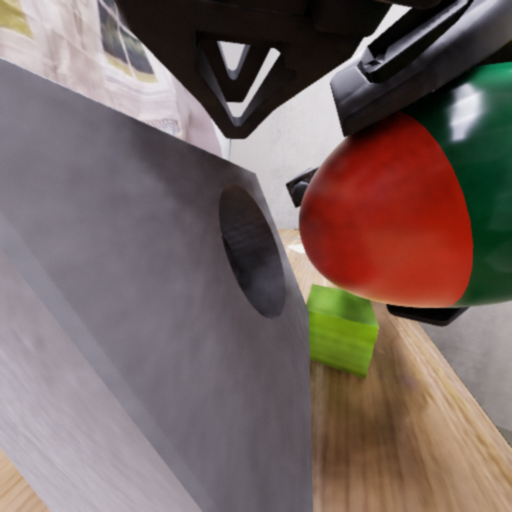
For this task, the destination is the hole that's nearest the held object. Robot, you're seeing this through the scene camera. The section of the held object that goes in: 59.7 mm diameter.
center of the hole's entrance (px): [261, 249]
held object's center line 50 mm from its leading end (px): [477, 187]
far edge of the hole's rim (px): [276, 245]
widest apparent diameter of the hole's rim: 142 px
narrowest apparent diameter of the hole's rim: 50 px
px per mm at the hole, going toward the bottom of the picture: 2.1
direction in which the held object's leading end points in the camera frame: [-0.88, 0.30, 0.37]

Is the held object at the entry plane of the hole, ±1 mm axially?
no
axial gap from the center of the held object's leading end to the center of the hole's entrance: 19.7 mm
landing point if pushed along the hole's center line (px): [258, 258]
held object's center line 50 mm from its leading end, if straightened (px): [478, 188]

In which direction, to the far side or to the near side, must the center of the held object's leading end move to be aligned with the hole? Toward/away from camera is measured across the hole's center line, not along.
far side

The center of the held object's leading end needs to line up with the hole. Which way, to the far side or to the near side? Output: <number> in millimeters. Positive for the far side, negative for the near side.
8.0
